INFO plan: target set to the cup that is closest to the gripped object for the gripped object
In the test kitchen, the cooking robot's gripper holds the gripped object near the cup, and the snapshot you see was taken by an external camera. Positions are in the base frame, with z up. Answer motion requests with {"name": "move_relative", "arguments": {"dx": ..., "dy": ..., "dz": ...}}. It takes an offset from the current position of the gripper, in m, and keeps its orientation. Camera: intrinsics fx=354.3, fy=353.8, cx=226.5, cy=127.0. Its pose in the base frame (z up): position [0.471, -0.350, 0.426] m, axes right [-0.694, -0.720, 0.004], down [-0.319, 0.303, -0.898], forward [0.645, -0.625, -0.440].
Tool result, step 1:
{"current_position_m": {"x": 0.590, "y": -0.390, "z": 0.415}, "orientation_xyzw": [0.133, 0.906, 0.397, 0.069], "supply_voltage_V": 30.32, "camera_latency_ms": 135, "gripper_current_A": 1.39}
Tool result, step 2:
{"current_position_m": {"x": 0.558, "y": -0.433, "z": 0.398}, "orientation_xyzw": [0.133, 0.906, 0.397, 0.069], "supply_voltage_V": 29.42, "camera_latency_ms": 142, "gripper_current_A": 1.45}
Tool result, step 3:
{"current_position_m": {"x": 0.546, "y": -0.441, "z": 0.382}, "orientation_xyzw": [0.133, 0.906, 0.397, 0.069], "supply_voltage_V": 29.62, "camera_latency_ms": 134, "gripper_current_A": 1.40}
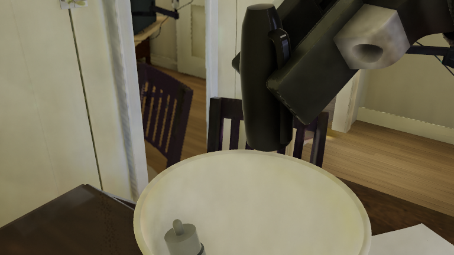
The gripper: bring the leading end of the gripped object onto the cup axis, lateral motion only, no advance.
{"name": "move_relative", "arguments": {"dx": 0.000, "dy": 0.010, "dz": 0.000}}
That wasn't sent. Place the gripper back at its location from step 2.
{"name": "move_relative", "arguments": {"dx": 0.012, "dy": 0.008, "dz": 0.016}}
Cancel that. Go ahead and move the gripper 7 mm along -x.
{"name": "move_relative", "arguments": {"dx": -0.007, "dy": 0.000, "dz": 0.000}}
